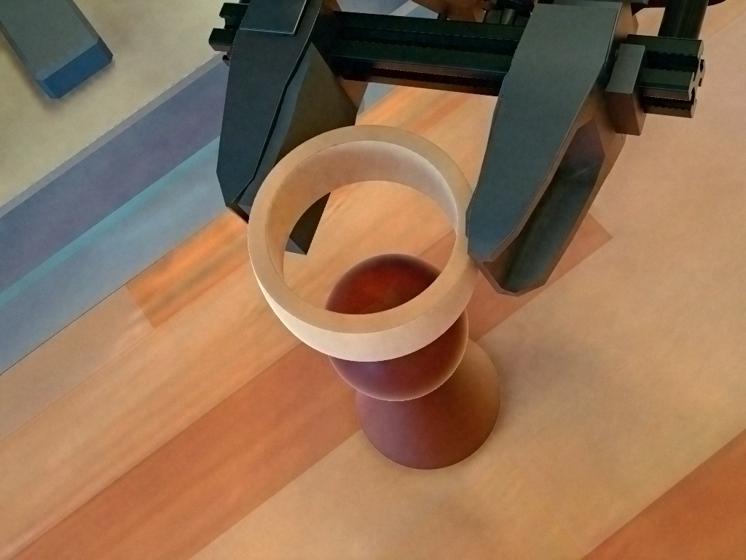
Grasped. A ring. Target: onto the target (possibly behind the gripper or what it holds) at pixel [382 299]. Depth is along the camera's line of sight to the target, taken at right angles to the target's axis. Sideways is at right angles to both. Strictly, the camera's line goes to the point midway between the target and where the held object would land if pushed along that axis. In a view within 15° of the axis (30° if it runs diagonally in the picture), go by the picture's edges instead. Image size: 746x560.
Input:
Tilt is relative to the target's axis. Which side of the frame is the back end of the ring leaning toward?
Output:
Right
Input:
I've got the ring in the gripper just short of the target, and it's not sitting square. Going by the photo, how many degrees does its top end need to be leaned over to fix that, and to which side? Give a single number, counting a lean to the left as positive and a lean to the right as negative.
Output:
3.8°
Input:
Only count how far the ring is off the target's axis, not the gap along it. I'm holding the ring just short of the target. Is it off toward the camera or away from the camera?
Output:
It's off away from the camera.
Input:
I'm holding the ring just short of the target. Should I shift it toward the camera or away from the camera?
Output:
I should shift it toward the camera.
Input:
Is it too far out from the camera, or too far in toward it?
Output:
Too far out from the camera, 4.1 mm.
